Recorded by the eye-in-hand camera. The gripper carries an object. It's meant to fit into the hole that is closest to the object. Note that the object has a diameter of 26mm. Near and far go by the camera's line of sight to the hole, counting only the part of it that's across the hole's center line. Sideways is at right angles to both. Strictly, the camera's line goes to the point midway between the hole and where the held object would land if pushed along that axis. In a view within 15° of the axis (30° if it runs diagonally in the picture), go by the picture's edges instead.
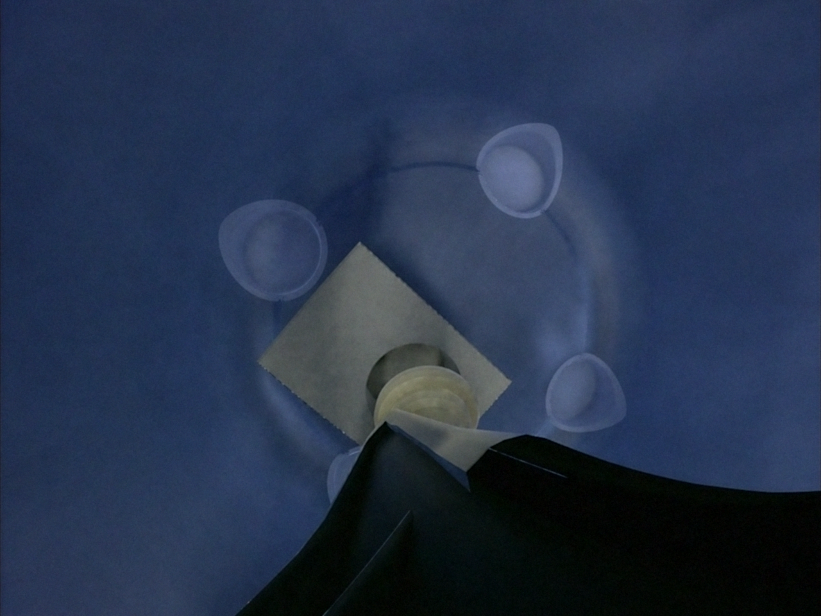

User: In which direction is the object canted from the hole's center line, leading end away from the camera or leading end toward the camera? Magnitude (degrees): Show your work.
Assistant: If it were straight, the object would be seen about 24° from end-on
It's seen about 30° from end-on
Its tail end leans 30 - 24 = 6° away from the camera, so its leading end points toward the camera
=> Toward, 6°
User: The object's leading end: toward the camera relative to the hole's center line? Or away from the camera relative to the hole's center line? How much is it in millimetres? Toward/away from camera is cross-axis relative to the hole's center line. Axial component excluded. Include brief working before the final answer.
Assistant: Leading end at (426, 411), hole at (414, 391)
Gap along the axis ≈ 21.5 mm
Pushed straight in, it lands at (413, 386)
Its miss has a component of 5.2 px toward the camera
Scale that way ≈ 3.02 px/mm
Offset = 5.2 / 3.02 = 1.7 mm
=> Toward, 1.7 mm
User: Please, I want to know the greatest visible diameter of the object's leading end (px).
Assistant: 102 px
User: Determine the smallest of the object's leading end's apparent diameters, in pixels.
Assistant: 87 px
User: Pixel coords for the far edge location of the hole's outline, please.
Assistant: (435, 430)
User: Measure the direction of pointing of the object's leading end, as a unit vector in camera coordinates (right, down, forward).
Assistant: [-0.05, -0.22, 0.97]
